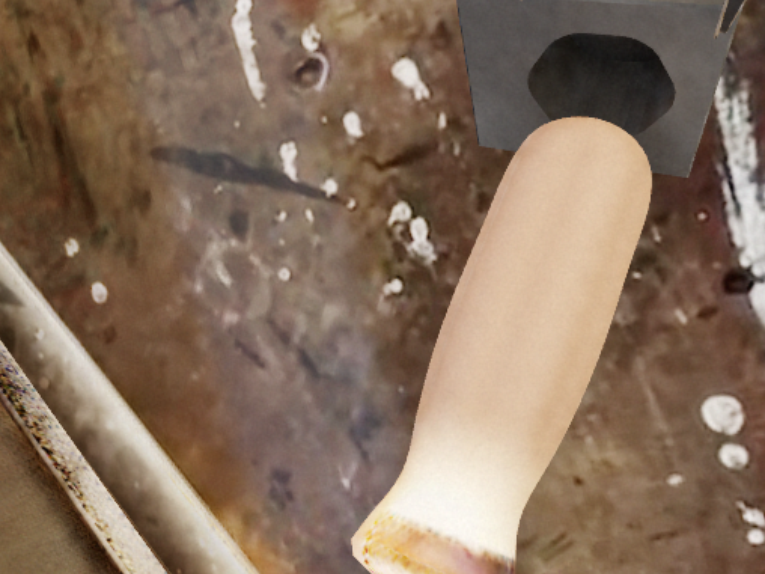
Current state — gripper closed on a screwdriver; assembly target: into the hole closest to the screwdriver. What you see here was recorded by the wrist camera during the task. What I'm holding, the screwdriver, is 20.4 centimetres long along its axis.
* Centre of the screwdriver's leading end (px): [591, 144]
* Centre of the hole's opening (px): [598, 90]
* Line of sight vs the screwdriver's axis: 54.0 degrees
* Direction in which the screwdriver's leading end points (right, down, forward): [0.38, -0.89, 0.25]
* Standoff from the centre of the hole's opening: 13.7 mm
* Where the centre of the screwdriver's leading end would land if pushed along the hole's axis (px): [606, 97]
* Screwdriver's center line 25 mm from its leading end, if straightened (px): [560, 237]
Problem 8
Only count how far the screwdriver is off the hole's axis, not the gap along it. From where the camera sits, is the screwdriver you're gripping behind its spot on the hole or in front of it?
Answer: Behind
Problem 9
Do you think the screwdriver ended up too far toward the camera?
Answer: No
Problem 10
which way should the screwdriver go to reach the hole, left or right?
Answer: left
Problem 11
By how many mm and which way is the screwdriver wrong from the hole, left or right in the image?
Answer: 2.4 mm right
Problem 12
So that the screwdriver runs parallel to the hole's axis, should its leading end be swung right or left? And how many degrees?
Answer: 1.5 degrees left
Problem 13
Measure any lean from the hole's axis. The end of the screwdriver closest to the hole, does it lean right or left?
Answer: It leans right.
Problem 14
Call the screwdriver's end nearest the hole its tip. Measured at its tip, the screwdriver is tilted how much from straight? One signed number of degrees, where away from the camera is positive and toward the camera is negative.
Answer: -2.3°
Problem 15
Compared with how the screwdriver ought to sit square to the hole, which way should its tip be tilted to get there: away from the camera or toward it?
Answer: Away from the camera
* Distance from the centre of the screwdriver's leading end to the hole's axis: 3.0 mm
